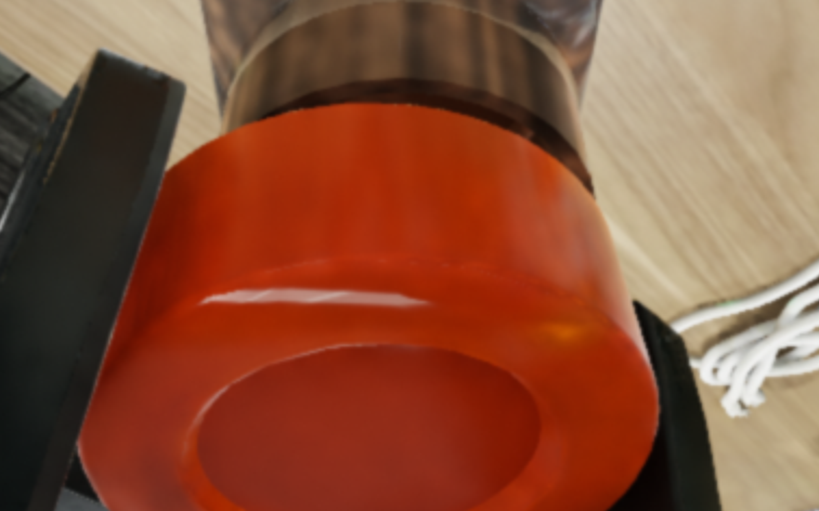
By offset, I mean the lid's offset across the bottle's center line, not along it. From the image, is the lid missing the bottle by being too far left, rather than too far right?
Yes

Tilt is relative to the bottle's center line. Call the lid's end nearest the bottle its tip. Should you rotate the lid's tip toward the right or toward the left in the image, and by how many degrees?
Toward the right, 4°

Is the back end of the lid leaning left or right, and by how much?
Right, 4°

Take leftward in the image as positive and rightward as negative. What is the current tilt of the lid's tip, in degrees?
4°

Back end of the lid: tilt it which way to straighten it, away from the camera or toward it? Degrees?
Away from the camera, 5°

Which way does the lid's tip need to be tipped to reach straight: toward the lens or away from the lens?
Toward the lens, by 5°.
